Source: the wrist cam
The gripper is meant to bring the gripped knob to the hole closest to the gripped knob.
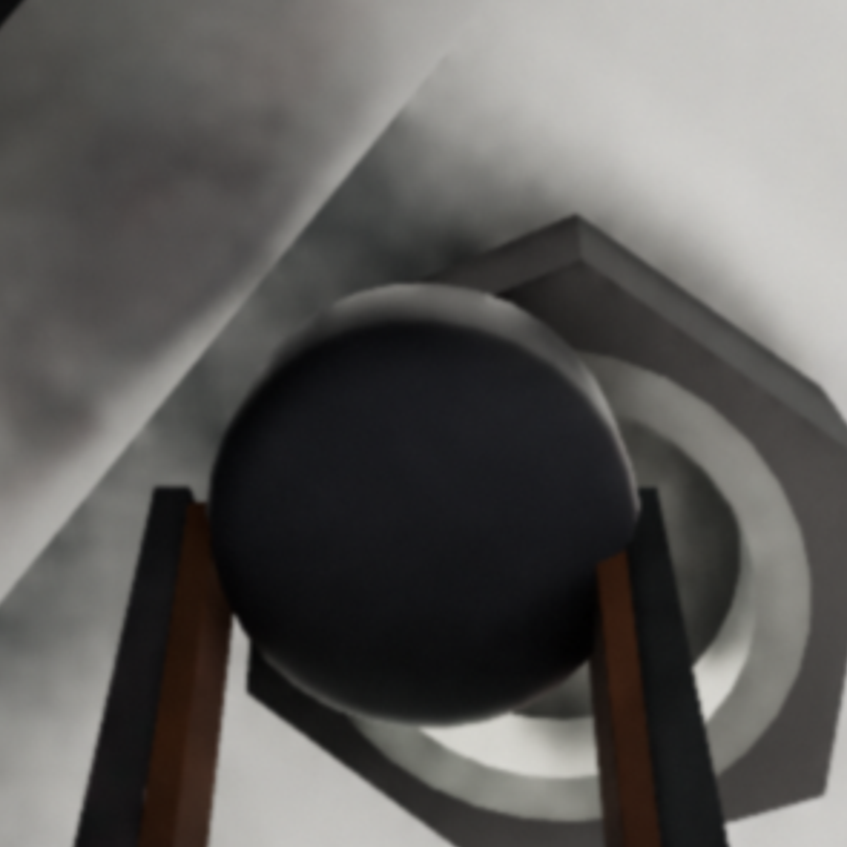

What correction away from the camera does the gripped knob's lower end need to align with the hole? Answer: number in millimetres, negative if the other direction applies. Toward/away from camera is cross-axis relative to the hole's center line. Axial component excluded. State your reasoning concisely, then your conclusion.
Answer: Leading end at (423, 466), hole at (541, 592)
Gap along the axis ≈ 7.2 mm
Pushed straight in, it lands at (430, 442)
Its miss has a component of 129.2 px closer to the camera
Scale that way ≈ 7.69 px/mm
Offset = 129.2 / 7.69 = 16.8 mm
=> 16.8
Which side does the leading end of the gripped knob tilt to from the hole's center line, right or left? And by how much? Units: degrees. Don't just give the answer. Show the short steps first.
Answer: Leading end at (423, 466)
20 mm back along its center line: (418, 548)
If it were straight, that would be at (400, 545)
The difference has a component of 17.7 px right
At about 10.29 px/mm, that's 17.7 / 10.29 = 1.7 mm
Its back end leans asin(1.7 / 20) = 5° that way, so its leading end points left
=> 5° left
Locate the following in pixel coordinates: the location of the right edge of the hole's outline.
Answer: (754, 631)
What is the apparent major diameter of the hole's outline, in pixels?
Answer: 421
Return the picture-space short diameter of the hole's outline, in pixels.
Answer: 375
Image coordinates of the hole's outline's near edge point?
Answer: (570, 399)
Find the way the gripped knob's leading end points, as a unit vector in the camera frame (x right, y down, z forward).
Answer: [0.09, -0.19, 0.98]
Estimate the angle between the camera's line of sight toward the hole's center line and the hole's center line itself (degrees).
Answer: 28
